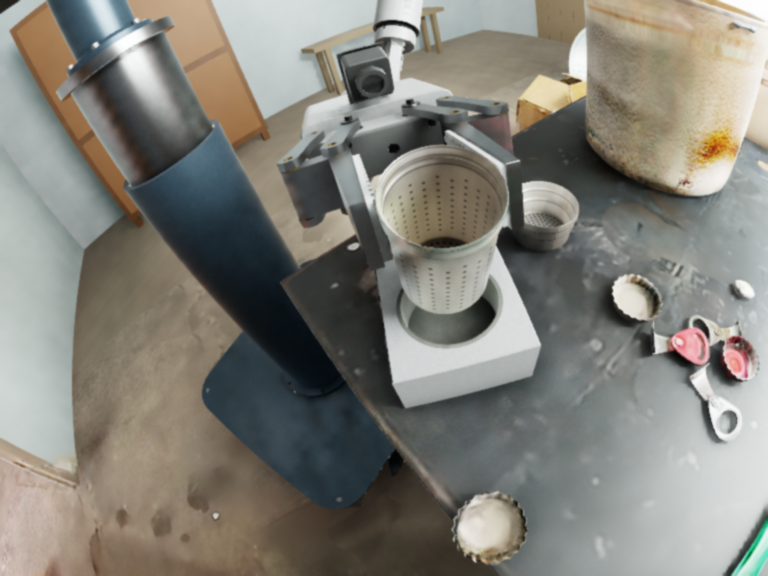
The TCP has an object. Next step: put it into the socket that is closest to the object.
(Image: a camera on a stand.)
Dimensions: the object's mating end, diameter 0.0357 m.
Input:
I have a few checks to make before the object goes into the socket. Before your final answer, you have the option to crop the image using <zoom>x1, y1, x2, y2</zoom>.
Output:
<zoom>280, 90, 600, 410</zoom>
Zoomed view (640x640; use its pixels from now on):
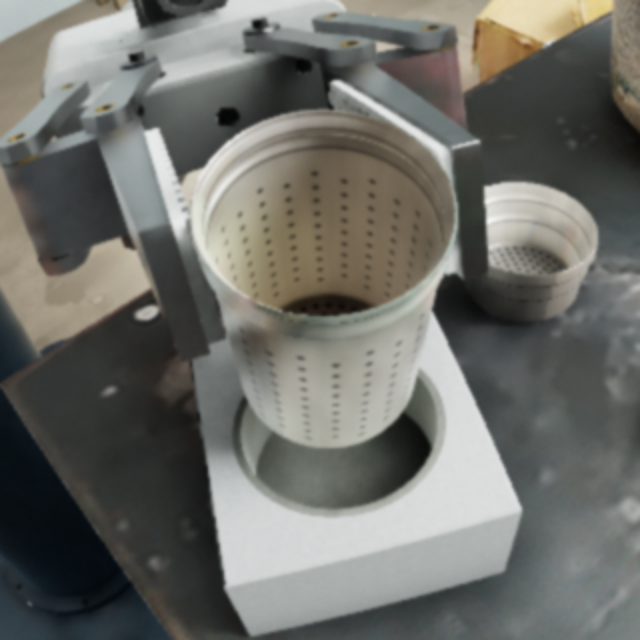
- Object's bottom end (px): [328, 368]
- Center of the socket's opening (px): [338, 421]
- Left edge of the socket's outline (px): [240, 436]
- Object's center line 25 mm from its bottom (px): [326, 306]
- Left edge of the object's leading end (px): [242, 379]
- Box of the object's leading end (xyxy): [243, 295, 414, 450]
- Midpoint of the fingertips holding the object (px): [325, 245]
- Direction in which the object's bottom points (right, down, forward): [0.16, 0.40, 0.90]
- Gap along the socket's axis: 8 mm
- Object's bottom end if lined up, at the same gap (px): [334, 397]
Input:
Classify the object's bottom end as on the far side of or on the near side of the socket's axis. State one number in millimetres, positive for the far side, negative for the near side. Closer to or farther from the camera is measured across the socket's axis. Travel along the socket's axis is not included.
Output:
8
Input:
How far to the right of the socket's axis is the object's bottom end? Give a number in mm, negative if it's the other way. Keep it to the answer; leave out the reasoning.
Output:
0
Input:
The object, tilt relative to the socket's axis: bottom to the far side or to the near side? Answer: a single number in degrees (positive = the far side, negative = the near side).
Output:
15
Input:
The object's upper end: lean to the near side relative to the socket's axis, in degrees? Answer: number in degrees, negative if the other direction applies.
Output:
15
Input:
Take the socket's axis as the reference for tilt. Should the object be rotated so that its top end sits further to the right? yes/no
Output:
no
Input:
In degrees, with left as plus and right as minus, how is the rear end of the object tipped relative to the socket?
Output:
-3°
